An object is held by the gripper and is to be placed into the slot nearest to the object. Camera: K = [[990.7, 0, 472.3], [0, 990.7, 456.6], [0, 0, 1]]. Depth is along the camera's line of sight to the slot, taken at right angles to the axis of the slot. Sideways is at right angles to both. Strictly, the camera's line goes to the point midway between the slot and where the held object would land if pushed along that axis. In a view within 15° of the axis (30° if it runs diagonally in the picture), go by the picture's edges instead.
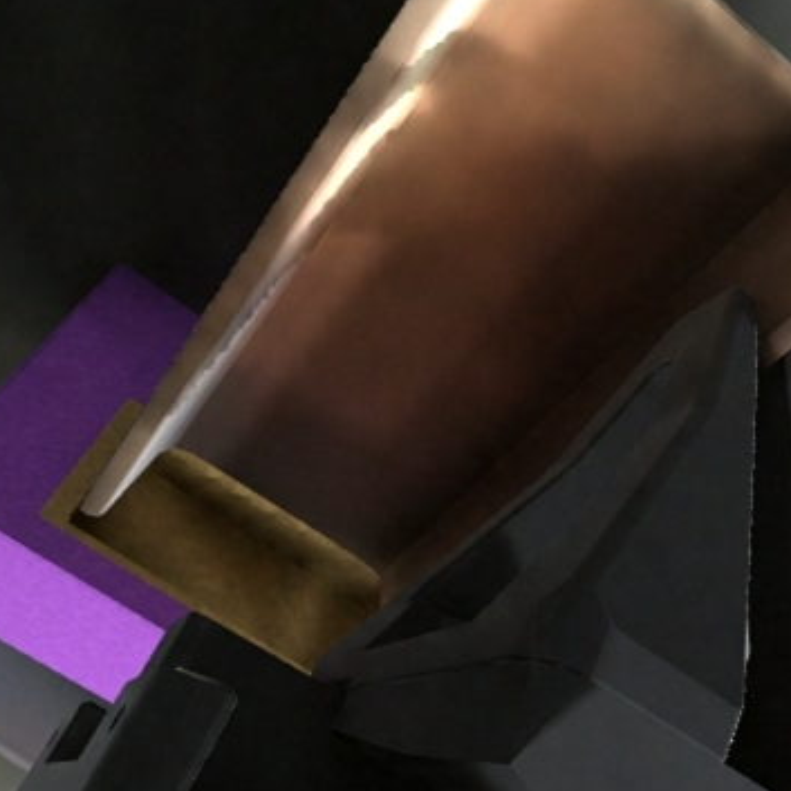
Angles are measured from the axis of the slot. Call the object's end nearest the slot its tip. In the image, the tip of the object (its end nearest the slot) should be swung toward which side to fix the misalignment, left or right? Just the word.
left
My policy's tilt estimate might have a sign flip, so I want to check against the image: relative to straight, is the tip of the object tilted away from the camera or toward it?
The tip is tilted toward the camera.
